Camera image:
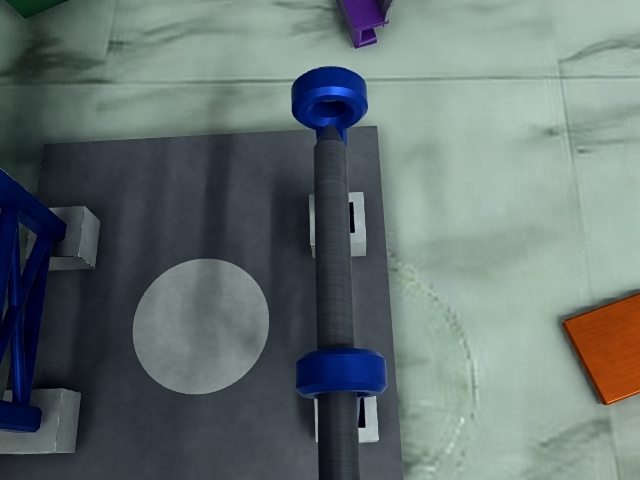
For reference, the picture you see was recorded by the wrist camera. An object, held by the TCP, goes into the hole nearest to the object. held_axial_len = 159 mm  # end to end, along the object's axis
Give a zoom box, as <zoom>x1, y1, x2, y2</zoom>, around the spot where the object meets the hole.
<zoom>260, 80, 410, 230</zoom>
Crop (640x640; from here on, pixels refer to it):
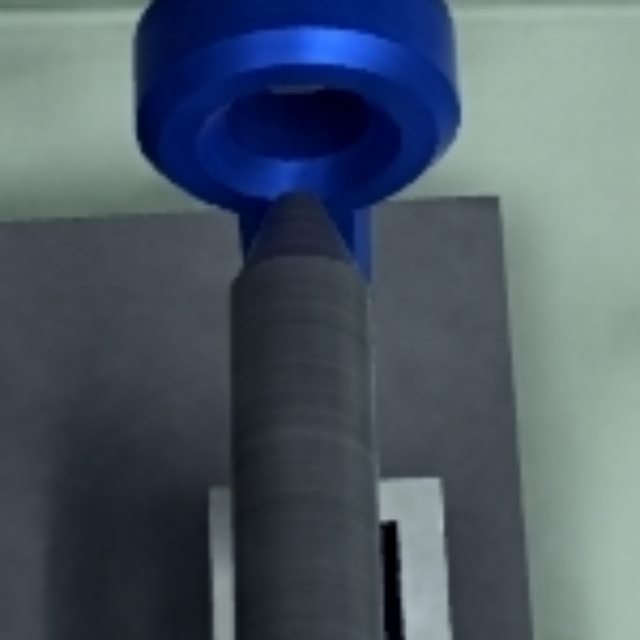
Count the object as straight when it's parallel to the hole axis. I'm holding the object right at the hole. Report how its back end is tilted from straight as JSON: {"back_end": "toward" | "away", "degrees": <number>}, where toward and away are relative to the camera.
{"back_end": "toward", "degrees": 3}
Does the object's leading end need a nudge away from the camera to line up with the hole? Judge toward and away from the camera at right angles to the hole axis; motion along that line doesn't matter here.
no
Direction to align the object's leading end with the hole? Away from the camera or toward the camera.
toward
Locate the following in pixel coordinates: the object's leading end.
(296, 201)
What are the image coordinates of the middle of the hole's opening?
(298, 145)
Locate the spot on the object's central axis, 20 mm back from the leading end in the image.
(302, 404)
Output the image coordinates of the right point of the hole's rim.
(395, 140)
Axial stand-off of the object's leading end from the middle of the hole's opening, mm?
4 mm
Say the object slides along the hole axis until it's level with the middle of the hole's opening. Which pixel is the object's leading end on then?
(295, 161)
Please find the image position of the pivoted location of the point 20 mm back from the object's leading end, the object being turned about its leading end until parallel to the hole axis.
(305, 410)
